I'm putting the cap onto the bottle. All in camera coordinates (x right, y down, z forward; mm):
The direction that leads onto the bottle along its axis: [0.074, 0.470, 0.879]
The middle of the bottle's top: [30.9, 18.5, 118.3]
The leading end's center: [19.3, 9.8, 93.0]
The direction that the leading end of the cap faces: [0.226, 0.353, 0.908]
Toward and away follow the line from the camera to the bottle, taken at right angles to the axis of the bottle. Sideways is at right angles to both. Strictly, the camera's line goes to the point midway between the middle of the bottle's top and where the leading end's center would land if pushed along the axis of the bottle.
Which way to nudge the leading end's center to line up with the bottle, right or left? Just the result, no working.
Right

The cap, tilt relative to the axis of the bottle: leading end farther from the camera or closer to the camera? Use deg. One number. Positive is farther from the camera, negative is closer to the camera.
10

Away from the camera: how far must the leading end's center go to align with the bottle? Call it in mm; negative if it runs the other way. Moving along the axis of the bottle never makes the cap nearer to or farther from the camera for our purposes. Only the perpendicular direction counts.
7.9

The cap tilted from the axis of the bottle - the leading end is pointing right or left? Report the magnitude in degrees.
Right, 5 degrees
